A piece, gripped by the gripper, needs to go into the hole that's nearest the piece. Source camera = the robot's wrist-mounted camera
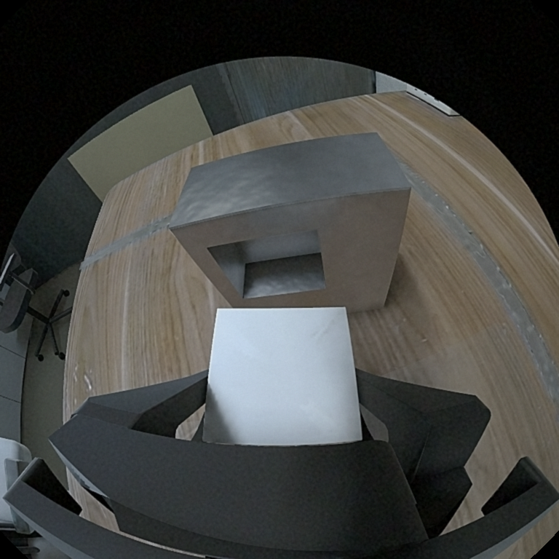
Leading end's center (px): (281,336)
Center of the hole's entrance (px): (273,270)
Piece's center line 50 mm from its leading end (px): (282,440)
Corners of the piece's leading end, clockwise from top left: (217,307), (345,306), (327,354), (236,355)
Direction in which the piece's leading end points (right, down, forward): [0.00, -0.79, 0.62]
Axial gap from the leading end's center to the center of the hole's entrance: 37.6 mm
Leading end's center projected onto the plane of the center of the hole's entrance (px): (280,272)
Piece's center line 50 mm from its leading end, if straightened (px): (283,440)
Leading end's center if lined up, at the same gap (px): (273,334)
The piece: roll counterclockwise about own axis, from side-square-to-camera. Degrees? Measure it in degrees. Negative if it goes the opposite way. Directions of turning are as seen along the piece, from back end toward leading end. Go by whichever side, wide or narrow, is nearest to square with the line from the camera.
0
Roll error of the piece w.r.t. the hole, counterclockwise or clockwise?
Clockwise
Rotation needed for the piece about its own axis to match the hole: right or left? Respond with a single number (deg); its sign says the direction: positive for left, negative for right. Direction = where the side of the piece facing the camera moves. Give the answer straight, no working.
12
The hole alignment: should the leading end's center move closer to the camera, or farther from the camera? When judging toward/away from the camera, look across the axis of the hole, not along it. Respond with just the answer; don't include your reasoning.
Closer
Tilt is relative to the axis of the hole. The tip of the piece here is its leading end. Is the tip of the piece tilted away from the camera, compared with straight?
Yes
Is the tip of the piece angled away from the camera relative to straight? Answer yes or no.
yes
